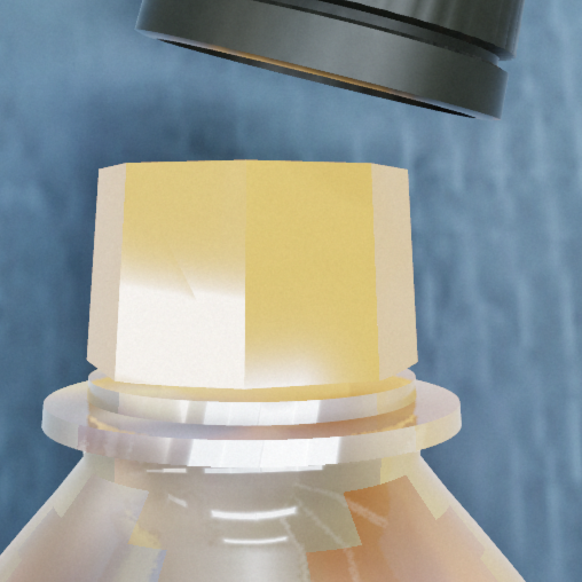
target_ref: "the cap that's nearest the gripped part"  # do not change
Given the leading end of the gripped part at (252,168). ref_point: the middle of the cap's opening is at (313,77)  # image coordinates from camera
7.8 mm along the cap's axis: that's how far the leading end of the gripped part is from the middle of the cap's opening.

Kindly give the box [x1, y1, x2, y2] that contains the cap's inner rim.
[156, 37, 477, 117]
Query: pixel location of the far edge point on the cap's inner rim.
(309,80)
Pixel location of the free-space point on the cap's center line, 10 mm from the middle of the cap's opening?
(284,209)
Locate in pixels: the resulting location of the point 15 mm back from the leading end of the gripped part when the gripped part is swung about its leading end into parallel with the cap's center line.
(205,373)
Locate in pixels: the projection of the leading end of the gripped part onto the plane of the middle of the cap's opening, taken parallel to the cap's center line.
(275,68)
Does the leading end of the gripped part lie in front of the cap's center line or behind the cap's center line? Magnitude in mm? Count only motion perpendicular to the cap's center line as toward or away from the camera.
Can't tell exactly from this view: somewhere between 8.0 mm in front and 5.0 mm behind. A closer look or another angle would help.
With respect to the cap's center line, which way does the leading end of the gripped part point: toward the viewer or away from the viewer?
away
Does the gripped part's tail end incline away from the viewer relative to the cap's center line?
no
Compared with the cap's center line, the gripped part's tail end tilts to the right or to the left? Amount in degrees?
right, 14°
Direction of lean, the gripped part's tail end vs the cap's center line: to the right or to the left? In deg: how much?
right, 14°
